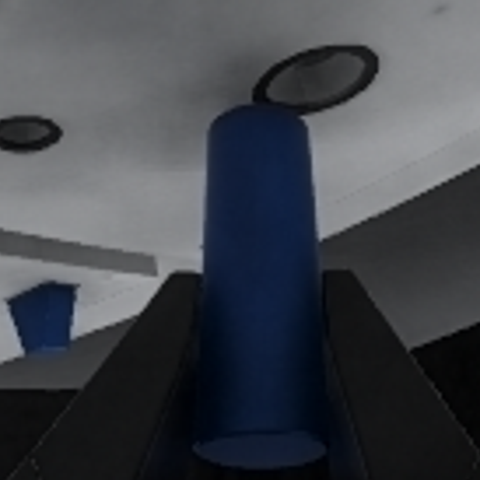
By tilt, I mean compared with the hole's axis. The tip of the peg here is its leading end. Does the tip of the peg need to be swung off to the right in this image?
No.
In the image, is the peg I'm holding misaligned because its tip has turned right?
Yes
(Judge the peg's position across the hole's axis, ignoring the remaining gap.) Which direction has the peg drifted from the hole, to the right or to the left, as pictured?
It has drifted to the left.
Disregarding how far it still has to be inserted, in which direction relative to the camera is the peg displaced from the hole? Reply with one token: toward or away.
toward
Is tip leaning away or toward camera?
away
